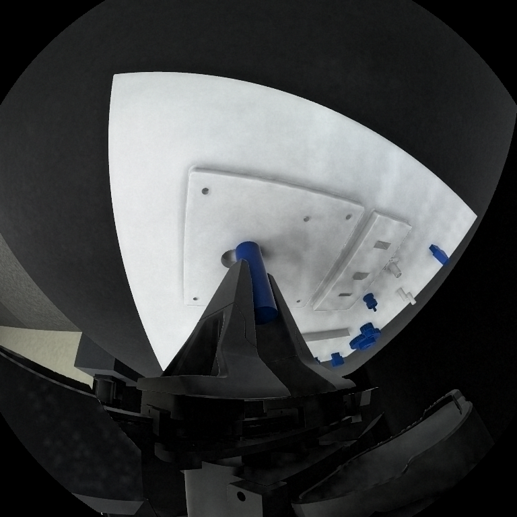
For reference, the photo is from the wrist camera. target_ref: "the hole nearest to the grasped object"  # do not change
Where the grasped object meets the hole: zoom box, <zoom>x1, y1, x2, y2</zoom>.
<zoom>200, 200, 360, 360</zoom>
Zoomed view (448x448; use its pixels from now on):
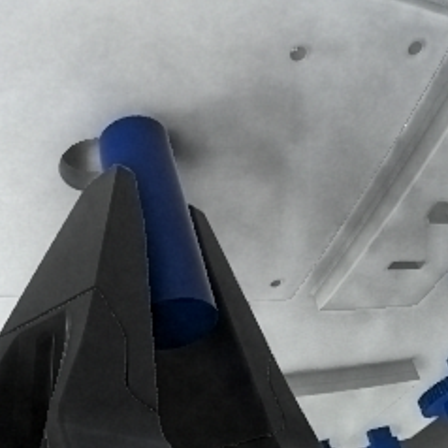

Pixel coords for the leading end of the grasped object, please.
(132, 142)

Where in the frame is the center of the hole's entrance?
(96, 166)

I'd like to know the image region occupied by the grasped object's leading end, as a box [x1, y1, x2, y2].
[97, 114, 167, 168]

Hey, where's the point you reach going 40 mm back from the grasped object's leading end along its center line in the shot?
(163, 285)

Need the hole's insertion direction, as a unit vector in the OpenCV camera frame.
[-0.16, -0.68, 0.72]

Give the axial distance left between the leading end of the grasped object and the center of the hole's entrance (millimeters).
0.4 mm

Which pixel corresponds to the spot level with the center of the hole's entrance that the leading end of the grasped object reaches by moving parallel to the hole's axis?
(132, 141)

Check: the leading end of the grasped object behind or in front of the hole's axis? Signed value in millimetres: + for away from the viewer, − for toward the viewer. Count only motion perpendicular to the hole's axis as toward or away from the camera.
-6.2

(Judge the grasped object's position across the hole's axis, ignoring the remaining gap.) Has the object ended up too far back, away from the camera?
No

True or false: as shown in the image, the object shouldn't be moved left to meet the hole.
False

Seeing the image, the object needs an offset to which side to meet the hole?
The left

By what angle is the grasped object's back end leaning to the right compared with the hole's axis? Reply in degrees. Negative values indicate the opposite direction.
1

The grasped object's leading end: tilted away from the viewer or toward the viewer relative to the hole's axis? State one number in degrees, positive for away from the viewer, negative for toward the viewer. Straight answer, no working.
1

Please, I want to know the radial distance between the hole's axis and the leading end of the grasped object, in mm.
11.1 mm
